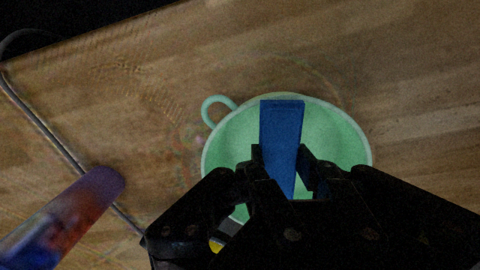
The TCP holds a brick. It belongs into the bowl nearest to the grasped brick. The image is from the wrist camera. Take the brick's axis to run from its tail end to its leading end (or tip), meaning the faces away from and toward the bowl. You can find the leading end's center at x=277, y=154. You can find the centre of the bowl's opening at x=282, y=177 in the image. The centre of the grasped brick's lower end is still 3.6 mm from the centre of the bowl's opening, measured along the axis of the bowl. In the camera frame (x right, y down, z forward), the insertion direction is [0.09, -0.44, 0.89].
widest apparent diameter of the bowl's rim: 163 px
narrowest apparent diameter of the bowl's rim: 131 px
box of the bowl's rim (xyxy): [204, 100, 367, 232]
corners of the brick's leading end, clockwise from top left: x=259, y=99, x=302, y=99, x=291, y=197, x=257, y=196
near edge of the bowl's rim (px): x=271, y=101
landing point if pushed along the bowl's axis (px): x=276, y=151
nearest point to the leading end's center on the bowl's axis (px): x=282, y=180
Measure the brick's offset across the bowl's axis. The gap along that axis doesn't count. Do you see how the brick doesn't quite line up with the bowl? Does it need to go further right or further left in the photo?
It needs to go further right.
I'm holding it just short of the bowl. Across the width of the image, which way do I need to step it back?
To the right.
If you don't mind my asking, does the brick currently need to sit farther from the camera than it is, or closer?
farther
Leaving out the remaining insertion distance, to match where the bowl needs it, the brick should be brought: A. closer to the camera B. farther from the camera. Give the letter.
B
